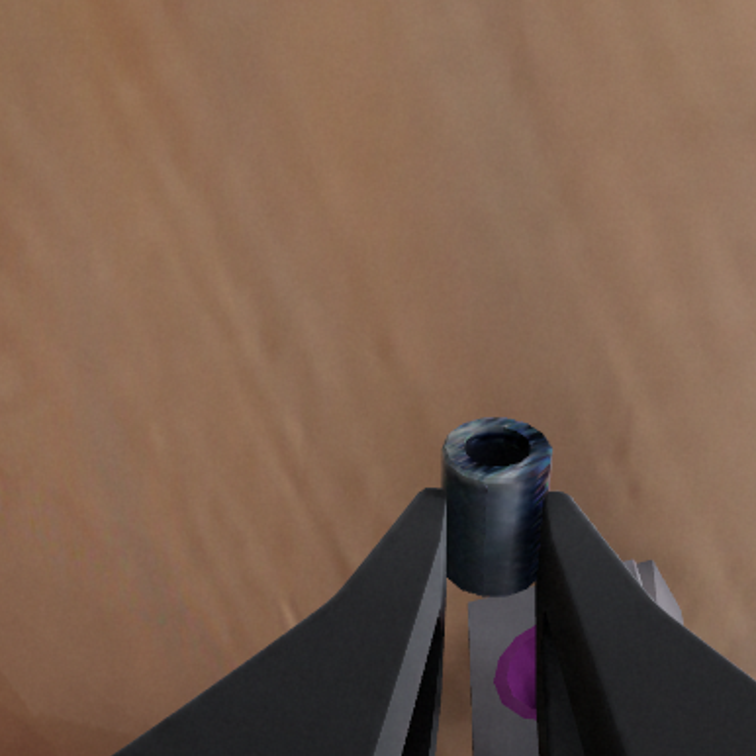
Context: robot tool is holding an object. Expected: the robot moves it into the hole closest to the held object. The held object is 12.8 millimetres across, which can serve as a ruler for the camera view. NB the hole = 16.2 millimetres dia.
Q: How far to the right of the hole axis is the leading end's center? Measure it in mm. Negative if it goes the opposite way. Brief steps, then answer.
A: Leading end at (492, 564), hole at (563, 665)
Gap along the axis ≈ 20.1 mm
Pushed straight in, it lands at (535, 666)
Its miss has a component of 26.6 px left
Scale that way ≈ 7.3 px/mm
Offset = 26.6 / 7.3 = 3.6 mm
So: -3.6
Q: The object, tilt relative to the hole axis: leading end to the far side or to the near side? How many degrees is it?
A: 6° to the far side
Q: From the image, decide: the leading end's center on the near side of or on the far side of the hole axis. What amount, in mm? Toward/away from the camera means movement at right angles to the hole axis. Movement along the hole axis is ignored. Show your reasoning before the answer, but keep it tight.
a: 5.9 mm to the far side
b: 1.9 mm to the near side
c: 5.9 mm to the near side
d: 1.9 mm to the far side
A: Leading end at (492, 564), hole at (563, 665)
Gap along the axis ≈ 20.1 mm
Pushed straight in, it lands at (535, 666)
Its miss has a component of 9.7 px to the far side
Scale that way ≈ 5.13 px/mm
Offset = 9.7 / 5.13 = 1.9 mm
So: d
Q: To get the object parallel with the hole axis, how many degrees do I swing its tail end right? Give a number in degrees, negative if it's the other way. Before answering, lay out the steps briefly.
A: Leading end at (492, 564)
10 mm back along its center line: (494, 503)
If it were straight, that would be at (467, 504)
The difference has a component of 25.8 px right
At about 8.36 px/mm, that's 25.8 / 8.36 = 3.1 mm
Its tail end leans asin(3.1 / 10) = 18° that way, so its leading end points left
So: -18
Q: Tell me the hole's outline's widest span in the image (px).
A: 118
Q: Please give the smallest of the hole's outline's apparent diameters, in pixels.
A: 82
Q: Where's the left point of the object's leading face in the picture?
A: (442, 571)
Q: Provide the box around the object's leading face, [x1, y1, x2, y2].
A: [441, 532, 542, 599]
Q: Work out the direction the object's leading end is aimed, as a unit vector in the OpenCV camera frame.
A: [-0.04, 0.91, 0.41]
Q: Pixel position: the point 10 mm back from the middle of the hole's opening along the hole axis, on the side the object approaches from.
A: (544, 616)
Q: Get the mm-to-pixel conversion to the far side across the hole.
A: 5.2
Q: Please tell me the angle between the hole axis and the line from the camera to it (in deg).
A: 44
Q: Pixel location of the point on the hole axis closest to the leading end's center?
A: (522, 562)
